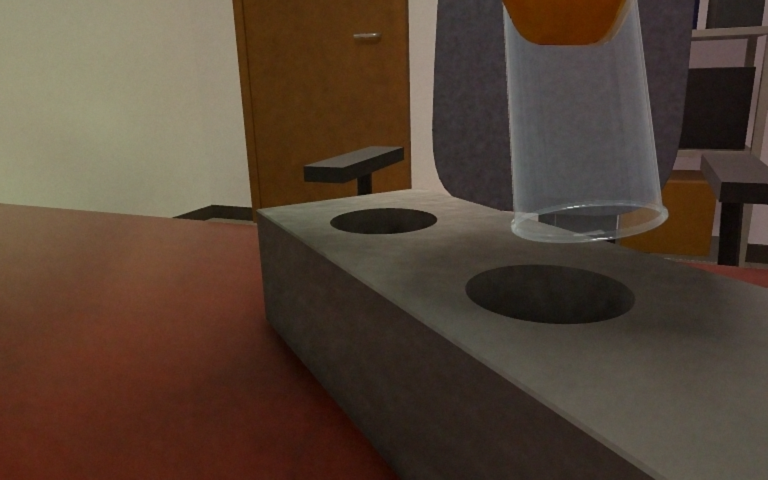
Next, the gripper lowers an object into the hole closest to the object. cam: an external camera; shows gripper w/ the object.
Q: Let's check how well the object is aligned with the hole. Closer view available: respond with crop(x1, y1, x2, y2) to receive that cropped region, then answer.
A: crop(290, 20, 750, 480)
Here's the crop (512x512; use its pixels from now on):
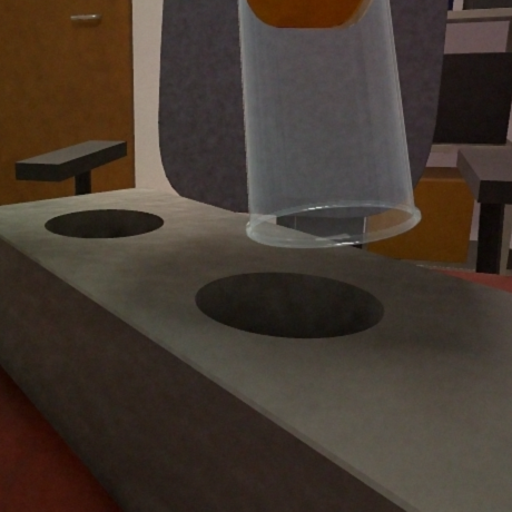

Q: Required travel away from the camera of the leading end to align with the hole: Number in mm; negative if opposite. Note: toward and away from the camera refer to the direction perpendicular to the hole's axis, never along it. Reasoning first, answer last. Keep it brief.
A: Leading end at (329, 225), hole at (286, 300)
Gap along the axis ≈ 14.4 mm
Pushed straight in, it lands at (324, 295)
Its miss has a component of 8.1 px further from the camera
Scale that way ≈ 1.76 px/mm
Offset = 8.1 / 1.76 = 4.6 mm
So: -4.6

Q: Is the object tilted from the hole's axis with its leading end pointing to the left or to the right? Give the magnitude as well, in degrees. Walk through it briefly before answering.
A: Leading end at (329, 225)
30 mm back along its center line: (316, 66)
If it were straight, that would be at (340, 64)
The difference has a component of 24.7 px to the left
At about 5.83 px/mm, that's 24.7 / 5.83 = 4.2 mm
Its upper end leans asin(4.2 / 30) = 8° that way, so its leading end points to the right
So: Right, 8°
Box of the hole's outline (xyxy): [194, 272, 384, 338]
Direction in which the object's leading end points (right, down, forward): [0.16, 0.96, 0.23]
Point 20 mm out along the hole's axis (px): (291, 200)
